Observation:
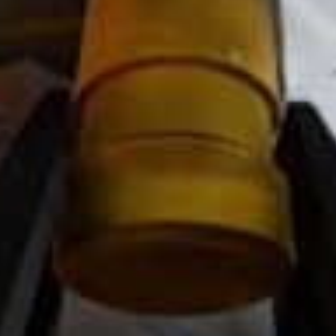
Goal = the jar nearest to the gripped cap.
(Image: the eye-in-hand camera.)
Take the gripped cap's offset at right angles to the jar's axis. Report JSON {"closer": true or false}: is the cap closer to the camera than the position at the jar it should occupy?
{"closer": false}
